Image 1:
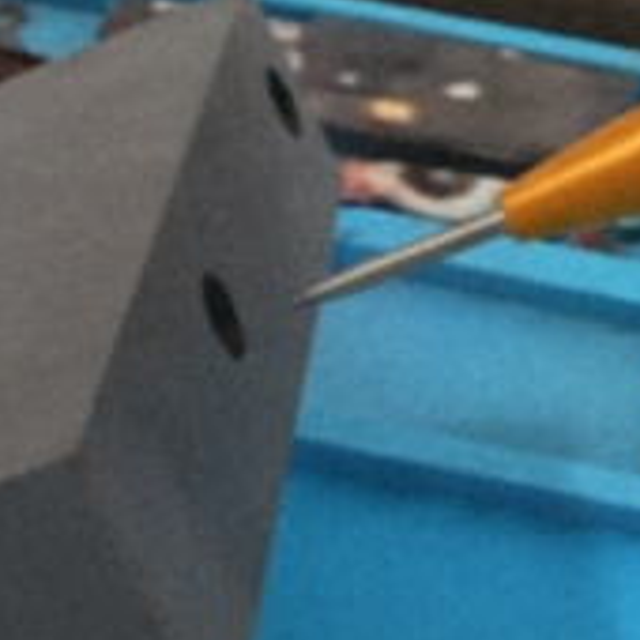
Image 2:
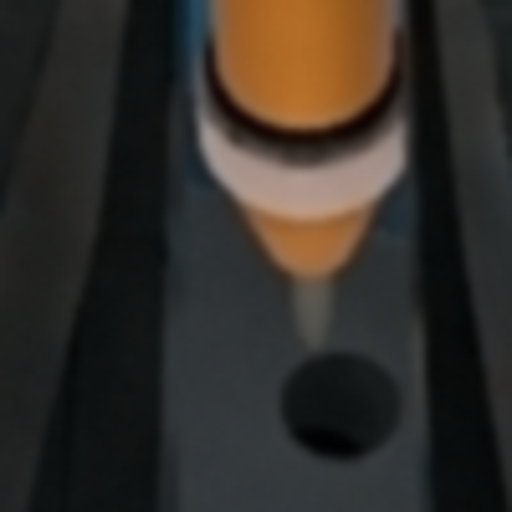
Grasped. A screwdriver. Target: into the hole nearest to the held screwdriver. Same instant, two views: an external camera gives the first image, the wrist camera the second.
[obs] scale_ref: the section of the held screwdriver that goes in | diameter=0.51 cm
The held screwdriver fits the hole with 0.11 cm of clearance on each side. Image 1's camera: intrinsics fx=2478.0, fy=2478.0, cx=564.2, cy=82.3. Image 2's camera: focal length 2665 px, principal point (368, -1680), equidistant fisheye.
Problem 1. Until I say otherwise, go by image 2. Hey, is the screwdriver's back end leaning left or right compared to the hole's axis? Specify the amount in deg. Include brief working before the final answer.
Leading end at (314, 344)
30 mm back along its center line: (307, 160)
If it were straight, that would be at (357, 187)
The difference has a component of 55.9 px left
At about 20.05 px/mm, that's 55.9 / 20.05 = 2.8 mm
Its back end leans asin(2.8 / 30) = 5° that way, so its leading end points right
=> left, 5°
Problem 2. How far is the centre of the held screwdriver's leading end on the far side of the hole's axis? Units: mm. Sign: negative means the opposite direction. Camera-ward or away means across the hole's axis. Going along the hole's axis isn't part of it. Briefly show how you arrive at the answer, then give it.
Image 2: leading end at (314, 344), hole at (340, 405)
Image 1: leading end at (293, 304), hole at (223, 316)
Let g be the gap along the axis, d the offset away from image 2's camera, and s the offset to the right in image 2
s ≈ -2.6 mm
In image 2 it looks 3.3 mm out along the axis: 0.27 g + 0.96 d + 0.03 s = 3.3
In image 1 it looks 5.4 mm out along the axis: 0.96 g + 0.1 d - 0.27 s = 5.4
Solving: g = 4.7 mm, d = 2.2 mm
=> +2.2
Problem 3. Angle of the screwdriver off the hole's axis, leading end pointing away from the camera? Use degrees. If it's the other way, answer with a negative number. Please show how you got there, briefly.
Leading end at (314, 344)
30 mm back along its center line: (307, 160)
If it were straight, that would be at (357, 187)
The difference has a component of 15.0 px away from the camera
At about 17.49 px/mm, that's 15.0 / 17.49 = 0.9 mm
Its back end leans asin(0.9 / 30) = 2° that way, so its leading end points towards the camera
=> -2
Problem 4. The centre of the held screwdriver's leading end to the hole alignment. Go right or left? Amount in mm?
right, 2.6 mm
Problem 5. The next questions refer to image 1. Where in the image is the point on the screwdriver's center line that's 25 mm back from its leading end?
(589, 185)
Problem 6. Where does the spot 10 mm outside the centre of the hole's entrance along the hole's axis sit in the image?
(340, 270)
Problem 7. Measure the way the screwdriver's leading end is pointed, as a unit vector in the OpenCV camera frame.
[-0.93, 0.38, 0.04]
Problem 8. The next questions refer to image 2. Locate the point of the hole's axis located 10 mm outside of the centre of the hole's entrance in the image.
(355, 363)
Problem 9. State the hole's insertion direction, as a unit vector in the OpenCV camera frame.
[-0.09, 0.86, 0.50]
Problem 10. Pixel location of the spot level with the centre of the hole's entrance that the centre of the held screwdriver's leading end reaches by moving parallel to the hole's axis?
(308, 364)
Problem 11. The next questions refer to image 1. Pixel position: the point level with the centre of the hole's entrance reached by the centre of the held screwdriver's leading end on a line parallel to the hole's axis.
(240, 325)
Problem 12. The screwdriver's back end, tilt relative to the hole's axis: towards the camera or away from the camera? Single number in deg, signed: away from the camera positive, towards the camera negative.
+6
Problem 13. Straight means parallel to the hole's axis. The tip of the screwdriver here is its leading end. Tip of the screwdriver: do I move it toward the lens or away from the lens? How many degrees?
Away from the lens, 6°
